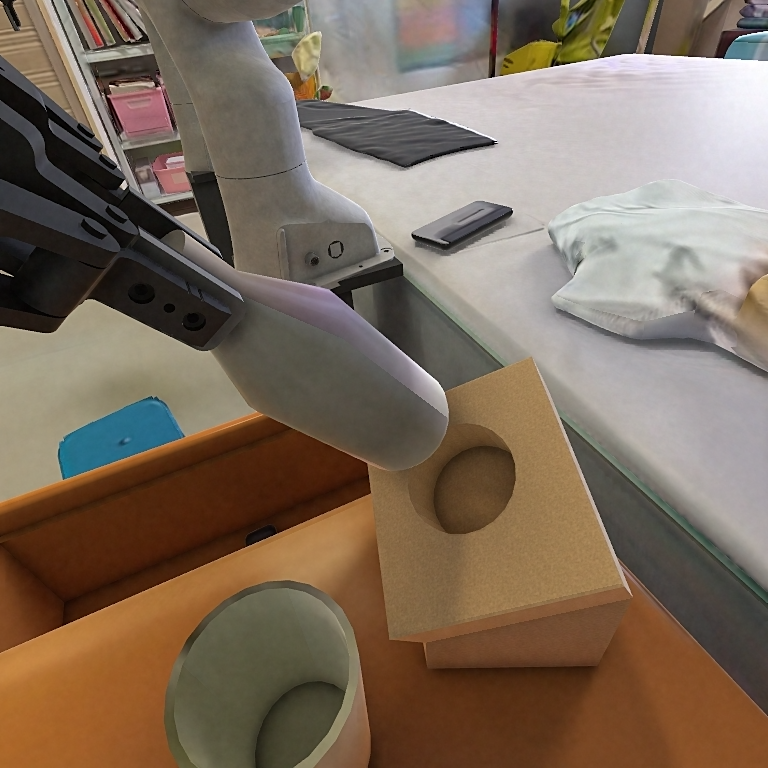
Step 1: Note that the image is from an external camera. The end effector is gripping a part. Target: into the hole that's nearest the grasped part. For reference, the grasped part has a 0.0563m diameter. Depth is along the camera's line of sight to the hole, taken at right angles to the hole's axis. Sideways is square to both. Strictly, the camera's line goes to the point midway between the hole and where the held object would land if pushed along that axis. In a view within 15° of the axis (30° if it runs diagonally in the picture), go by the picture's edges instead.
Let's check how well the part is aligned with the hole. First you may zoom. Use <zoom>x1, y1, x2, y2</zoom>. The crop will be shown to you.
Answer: <zoom>200, 210, 610, 620</zoom>
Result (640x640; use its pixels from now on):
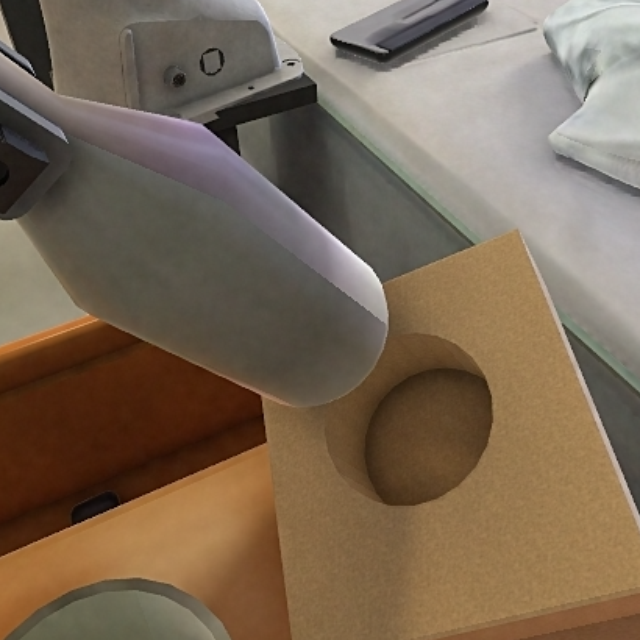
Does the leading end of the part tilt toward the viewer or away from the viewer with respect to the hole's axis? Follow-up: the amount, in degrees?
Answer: Toward, 1°
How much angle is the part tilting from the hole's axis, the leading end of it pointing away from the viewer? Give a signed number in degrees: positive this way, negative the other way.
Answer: -1
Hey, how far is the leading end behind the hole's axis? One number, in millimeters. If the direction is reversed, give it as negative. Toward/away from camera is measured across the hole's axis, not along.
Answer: 33.5
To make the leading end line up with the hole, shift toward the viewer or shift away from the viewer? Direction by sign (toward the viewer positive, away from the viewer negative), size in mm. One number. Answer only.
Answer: 33.5
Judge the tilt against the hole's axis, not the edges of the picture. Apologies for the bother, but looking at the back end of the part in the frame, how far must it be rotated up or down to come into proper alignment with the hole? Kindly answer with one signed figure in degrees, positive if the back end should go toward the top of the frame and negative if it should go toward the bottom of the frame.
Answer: +5°
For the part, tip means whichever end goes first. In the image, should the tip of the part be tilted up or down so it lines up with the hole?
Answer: down
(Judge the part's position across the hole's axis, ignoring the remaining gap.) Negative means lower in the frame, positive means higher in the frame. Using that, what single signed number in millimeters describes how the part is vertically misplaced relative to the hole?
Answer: +3.2 mm
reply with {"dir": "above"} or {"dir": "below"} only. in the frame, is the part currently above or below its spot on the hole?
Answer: {"dir": "above"}
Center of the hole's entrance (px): (404,415)
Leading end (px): (323,333)
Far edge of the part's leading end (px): (281,297)
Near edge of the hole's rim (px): (471,473)
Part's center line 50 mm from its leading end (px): (237,278)
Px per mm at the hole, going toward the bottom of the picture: 2.9
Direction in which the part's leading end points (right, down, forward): [0.55, 0.39, 0.74]
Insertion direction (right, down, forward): [0.48, 0.45, 0.75]
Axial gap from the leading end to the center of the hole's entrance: 20.0 mm
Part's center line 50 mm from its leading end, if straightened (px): (248,268)
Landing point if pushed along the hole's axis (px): (347,354)
